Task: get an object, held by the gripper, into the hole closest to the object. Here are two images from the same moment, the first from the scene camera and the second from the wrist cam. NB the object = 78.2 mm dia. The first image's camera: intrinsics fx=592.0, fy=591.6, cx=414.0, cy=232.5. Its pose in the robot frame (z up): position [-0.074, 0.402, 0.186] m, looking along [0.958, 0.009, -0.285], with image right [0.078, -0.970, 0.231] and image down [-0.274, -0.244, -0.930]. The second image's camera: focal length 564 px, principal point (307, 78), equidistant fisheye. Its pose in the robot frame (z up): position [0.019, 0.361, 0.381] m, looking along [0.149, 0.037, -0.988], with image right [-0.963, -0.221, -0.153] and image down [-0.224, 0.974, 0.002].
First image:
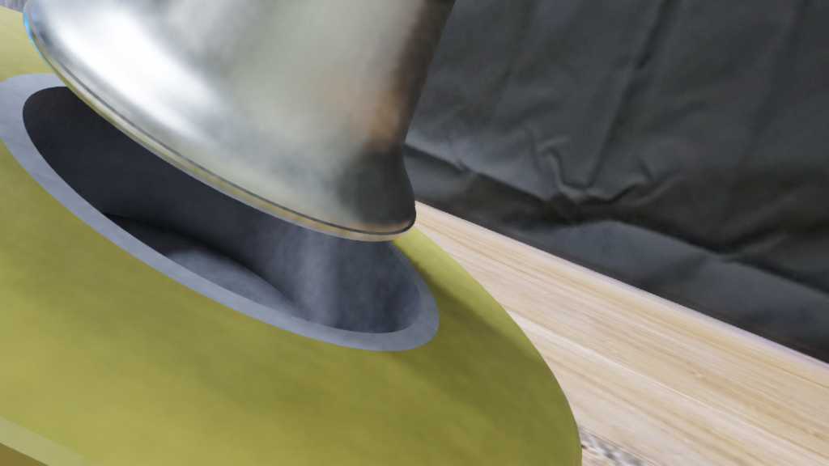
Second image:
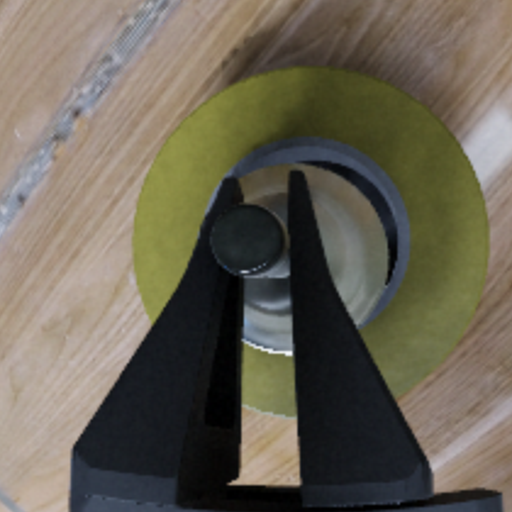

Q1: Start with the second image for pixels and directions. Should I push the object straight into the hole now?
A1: Not yet. Swing the object's tail end 5° left, pivoting on its leading end. Shift the object 3.0 mm right and 8.6 mm up in the image. Then push it straight in.
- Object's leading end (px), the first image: (246, 118)
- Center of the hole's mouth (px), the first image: (251, 200)
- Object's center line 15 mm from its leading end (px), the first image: (284, 52)
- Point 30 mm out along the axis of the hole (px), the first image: (328, 71)
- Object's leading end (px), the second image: (290, 258)
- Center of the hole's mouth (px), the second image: (303, 239)
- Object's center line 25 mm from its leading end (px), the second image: (286, 256)
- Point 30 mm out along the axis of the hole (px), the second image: (291, 234)
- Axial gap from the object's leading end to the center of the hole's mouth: 13.6 mm
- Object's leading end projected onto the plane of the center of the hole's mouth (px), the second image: (296, 259)
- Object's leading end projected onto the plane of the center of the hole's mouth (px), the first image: (213, 175)
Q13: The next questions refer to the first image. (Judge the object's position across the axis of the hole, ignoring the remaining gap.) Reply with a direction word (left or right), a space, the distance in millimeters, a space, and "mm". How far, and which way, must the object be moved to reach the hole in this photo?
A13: right 8.7 mm
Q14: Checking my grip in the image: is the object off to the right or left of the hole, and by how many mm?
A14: Left, 8.7 mm
